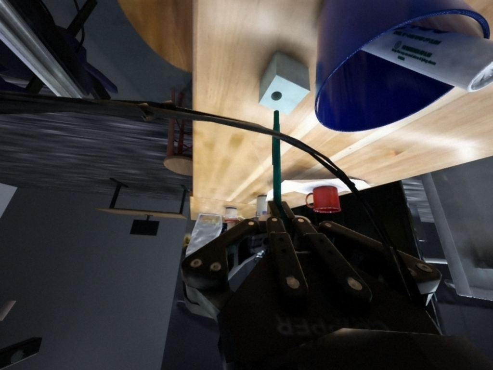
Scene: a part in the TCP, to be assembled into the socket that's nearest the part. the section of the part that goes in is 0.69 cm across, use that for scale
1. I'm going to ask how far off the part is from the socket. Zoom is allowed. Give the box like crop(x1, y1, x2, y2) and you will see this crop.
crop(230, 50, 330, 150)
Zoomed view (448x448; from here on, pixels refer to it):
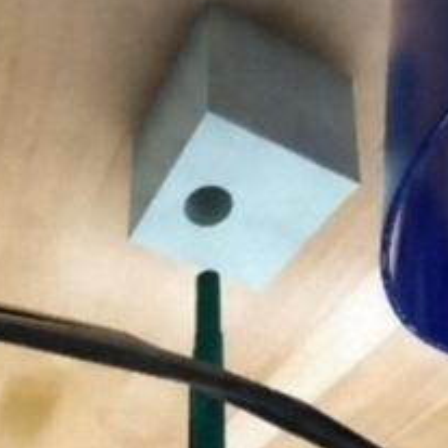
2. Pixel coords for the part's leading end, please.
[207, 275]
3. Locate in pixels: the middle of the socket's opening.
[208, 206]
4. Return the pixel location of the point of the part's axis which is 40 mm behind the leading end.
[209, 428]
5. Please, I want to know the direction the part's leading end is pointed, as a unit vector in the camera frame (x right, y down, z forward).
[0.02, -0.99, 0.16]
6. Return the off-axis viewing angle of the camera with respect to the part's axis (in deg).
56°
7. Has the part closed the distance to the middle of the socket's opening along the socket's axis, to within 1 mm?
No
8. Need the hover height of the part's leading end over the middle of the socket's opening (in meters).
0.0205 m
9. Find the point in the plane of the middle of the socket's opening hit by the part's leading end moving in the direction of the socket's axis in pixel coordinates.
[208, 212]
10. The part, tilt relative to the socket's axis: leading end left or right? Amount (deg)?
Left, 1°
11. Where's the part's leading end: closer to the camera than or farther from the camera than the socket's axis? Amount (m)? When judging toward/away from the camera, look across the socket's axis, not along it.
Farther, 0.0017 m
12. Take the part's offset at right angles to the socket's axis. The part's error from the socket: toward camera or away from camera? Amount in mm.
Away from camera, 1.7 mm.
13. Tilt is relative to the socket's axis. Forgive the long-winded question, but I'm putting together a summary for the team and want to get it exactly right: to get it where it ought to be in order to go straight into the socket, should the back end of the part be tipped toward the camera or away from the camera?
Toward
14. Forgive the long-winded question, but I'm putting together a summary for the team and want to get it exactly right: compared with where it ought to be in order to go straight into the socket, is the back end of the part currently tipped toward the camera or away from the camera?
Away
